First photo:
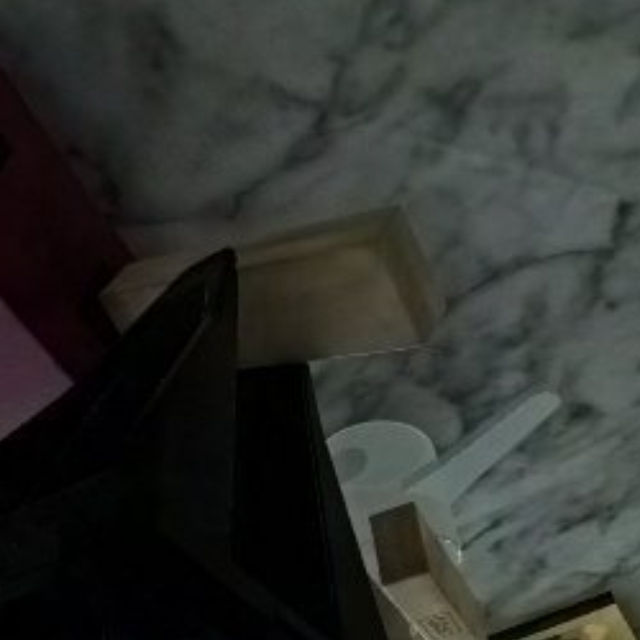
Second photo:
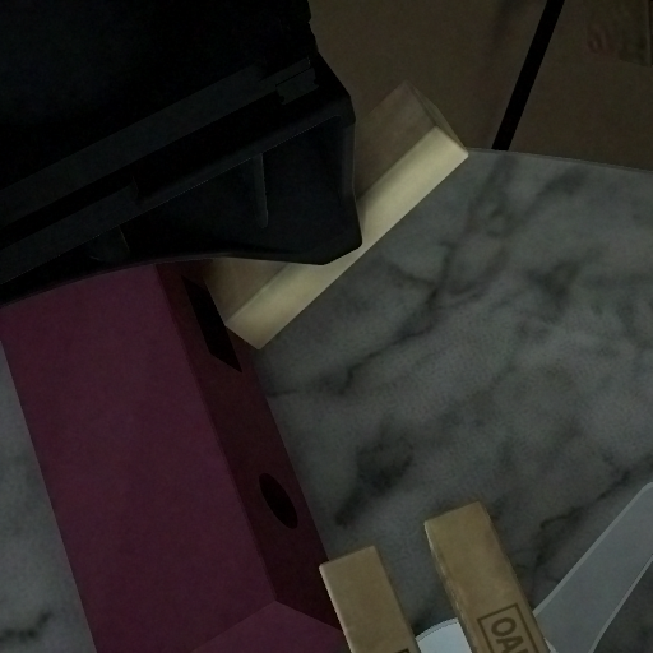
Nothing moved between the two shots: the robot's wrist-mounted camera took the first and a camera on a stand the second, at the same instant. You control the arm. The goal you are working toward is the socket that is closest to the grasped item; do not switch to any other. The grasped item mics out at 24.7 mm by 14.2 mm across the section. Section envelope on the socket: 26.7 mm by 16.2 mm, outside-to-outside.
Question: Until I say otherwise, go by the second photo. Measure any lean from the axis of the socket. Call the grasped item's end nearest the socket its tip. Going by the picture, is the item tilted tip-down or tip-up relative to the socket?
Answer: tip-down

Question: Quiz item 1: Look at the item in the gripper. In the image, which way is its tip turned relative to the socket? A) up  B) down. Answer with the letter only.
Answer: B

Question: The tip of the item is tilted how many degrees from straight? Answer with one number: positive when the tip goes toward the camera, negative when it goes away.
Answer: +3°

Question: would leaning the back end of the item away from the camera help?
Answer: no
